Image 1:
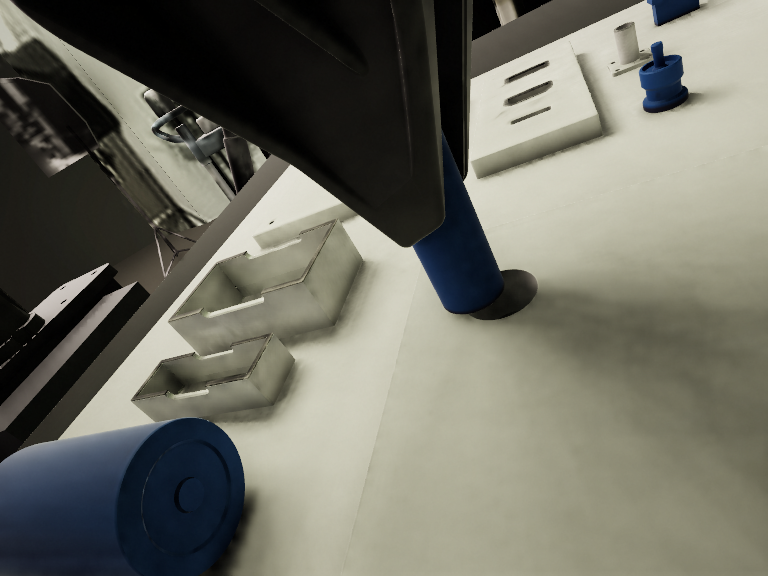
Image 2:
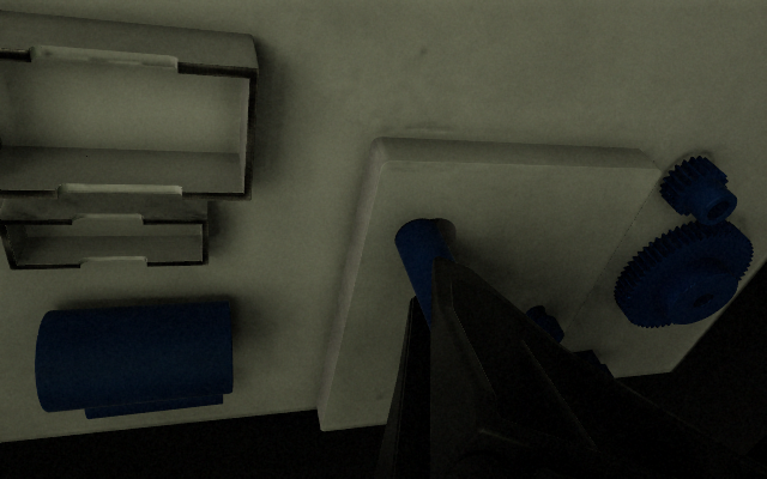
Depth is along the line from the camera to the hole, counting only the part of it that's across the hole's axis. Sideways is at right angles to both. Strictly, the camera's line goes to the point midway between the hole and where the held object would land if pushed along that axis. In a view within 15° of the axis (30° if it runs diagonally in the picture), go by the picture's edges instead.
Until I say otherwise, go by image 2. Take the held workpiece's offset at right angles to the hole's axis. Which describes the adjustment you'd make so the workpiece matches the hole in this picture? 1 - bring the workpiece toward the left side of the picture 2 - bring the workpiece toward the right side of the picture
2
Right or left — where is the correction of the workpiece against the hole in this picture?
Right
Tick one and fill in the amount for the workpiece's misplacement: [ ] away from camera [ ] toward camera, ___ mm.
Toward camera, 5 mm
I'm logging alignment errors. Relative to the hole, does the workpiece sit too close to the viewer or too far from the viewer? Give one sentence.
It sits too close to the viewer.
